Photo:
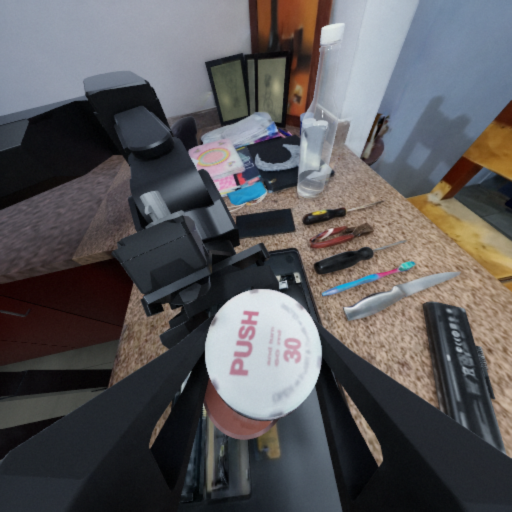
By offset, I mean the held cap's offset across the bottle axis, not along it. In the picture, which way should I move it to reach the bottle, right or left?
left
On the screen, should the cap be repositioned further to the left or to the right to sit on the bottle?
It should be repositioned further to the left.
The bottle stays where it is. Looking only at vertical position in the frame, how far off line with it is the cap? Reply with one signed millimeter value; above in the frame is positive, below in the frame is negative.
+13.5 mm
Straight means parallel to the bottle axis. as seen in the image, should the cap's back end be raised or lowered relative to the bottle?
it should be lowered.
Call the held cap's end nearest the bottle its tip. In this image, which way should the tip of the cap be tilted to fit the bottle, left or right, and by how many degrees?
Right, 6 degrees
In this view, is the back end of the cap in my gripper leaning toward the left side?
No
